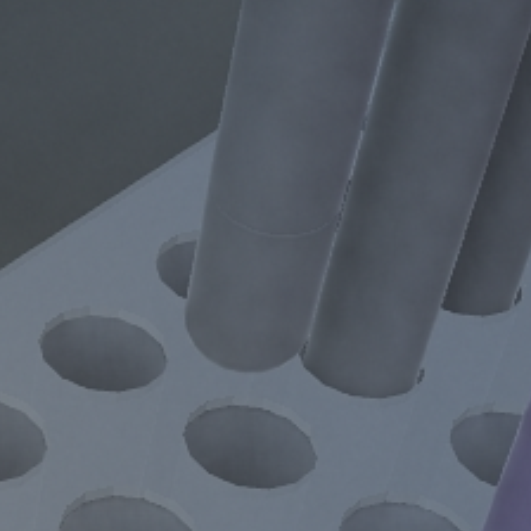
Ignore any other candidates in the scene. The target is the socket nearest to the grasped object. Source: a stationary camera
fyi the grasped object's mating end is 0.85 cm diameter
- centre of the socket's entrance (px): (251, 441)
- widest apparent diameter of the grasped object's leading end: 125 px
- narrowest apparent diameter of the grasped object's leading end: 88 px
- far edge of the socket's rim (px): (261, 397)
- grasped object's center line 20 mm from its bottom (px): (294, 105)
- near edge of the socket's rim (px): (240, 486)
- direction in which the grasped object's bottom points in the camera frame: [-0.03, 0.61, 0.79]
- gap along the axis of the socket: 10 mm
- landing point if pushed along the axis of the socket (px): (219, 438)
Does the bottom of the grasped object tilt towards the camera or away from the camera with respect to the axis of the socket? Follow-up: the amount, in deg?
away, 5.6 degrees
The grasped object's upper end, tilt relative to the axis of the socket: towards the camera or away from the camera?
towards
